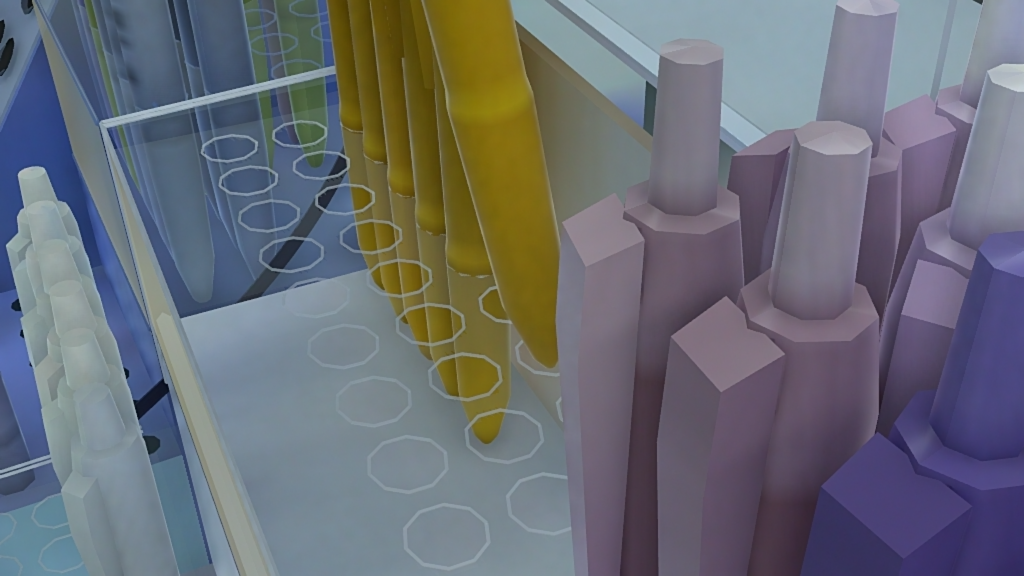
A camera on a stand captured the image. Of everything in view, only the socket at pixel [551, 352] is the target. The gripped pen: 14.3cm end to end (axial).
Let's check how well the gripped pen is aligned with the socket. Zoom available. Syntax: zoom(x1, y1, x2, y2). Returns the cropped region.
zoom(440, 200, 710, 470)
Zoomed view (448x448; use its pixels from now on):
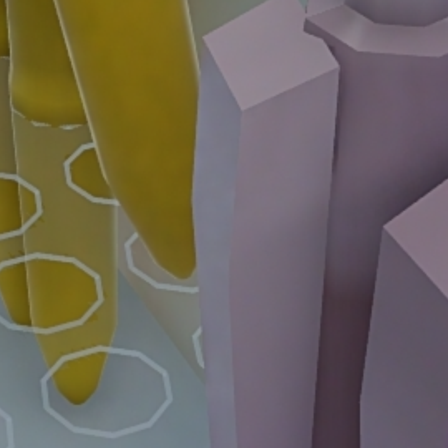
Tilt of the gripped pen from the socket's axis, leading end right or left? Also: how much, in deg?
10 degrees right
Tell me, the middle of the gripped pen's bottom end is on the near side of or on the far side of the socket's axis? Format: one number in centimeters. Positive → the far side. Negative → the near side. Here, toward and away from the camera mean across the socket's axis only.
-0.6
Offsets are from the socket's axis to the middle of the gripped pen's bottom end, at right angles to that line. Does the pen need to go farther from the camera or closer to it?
Farther from the camera, by 6 mm.
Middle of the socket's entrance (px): [185, 253]
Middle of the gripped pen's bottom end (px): [183, 272]
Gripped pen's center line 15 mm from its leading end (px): [155, 156]
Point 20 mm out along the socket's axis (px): [184, 97]
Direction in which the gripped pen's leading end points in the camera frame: [0.20, 0.79, 0.57]
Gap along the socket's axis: 0.3 cm
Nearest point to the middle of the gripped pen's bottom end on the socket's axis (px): [185, 234]
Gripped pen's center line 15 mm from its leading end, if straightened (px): [183, 154]
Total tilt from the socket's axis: 10 degrees
